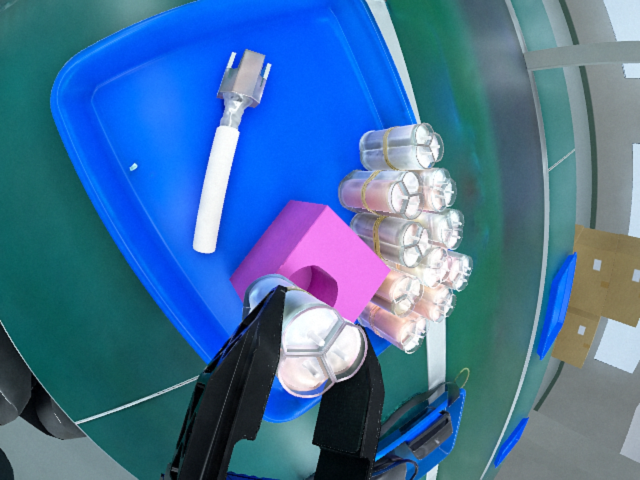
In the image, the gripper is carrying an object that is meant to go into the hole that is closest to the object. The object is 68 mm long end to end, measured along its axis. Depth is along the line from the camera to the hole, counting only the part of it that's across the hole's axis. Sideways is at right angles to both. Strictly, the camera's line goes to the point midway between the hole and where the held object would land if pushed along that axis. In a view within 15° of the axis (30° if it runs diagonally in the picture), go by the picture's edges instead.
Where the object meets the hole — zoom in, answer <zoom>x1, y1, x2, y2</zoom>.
<zoom>140, 200, 420, 480</zoom>
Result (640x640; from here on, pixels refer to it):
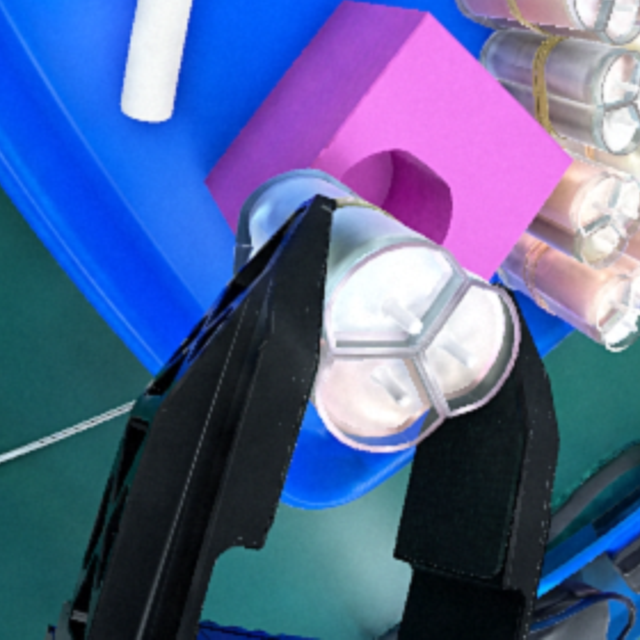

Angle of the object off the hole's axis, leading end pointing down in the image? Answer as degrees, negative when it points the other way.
3.2

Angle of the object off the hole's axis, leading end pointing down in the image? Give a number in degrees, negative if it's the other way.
3.2

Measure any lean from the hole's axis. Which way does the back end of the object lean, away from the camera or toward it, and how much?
Toward the camera, 9.8 degrees.

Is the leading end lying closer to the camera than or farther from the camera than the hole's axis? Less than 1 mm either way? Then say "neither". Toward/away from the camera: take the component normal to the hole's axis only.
closer

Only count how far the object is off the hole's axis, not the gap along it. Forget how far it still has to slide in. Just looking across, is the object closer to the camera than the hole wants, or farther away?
closer

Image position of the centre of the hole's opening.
(389, 220)

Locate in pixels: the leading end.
(307, 248)

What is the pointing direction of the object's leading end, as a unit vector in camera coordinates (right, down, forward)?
[-0.40, -0.02, 0.92]

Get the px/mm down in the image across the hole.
3.8

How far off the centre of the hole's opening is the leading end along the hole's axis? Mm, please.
9.4 mm

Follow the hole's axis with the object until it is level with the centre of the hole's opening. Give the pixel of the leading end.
(295, 234)

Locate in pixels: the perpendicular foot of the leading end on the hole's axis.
(405, 233)
